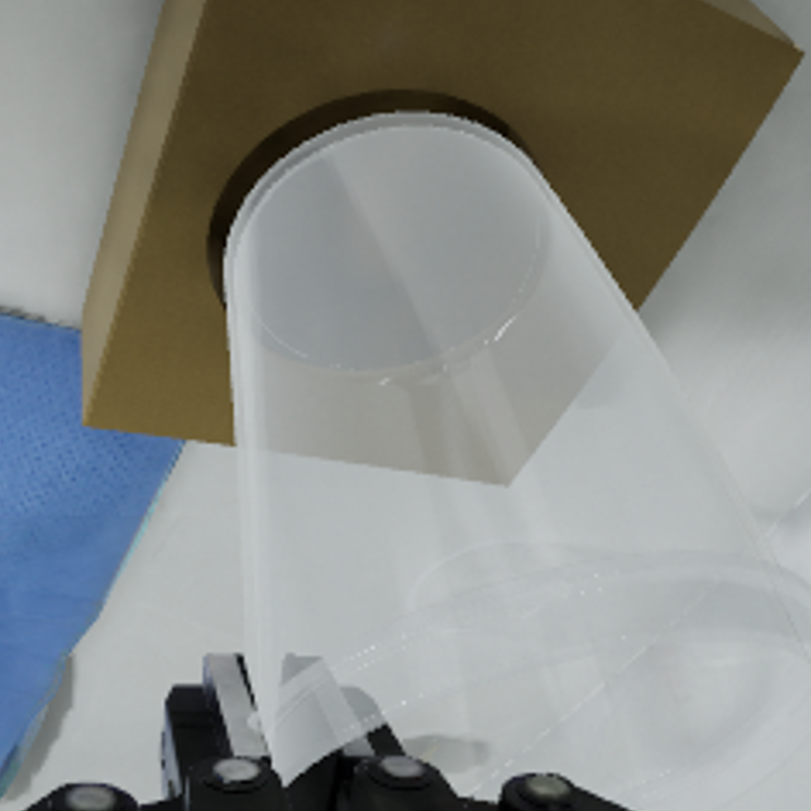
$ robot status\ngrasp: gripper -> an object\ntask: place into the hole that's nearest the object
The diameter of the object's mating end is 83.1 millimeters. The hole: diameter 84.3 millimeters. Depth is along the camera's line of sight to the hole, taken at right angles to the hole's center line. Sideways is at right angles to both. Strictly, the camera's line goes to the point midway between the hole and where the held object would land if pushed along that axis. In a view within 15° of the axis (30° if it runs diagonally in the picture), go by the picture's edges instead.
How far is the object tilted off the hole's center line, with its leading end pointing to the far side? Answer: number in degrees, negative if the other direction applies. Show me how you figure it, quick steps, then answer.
If it were straight, the object would be seen about 41° from end-on
It's seen about 41° from end-on
Its rear end leans 41 - 41 = 0°
So: 0

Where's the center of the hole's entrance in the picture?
(383, 244)

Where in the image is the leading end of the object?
(393, 257)

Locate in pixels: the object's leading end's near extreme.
(342, 121)

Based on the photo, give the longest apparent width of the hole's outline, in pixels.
349 px

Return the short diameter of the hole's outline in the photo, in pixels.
273 px

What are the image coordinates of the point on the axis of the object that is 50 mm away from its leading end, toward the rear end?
(447, 414)

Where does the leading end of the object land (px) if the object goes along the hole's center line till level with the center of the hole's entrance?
(387, 240)

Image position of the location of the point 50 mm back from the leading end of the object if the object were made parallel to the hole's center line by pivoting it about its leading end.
(446, 416)

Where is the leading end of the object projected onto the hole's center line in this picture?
(389, 261)

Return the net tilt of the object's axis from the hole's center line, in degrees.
1°
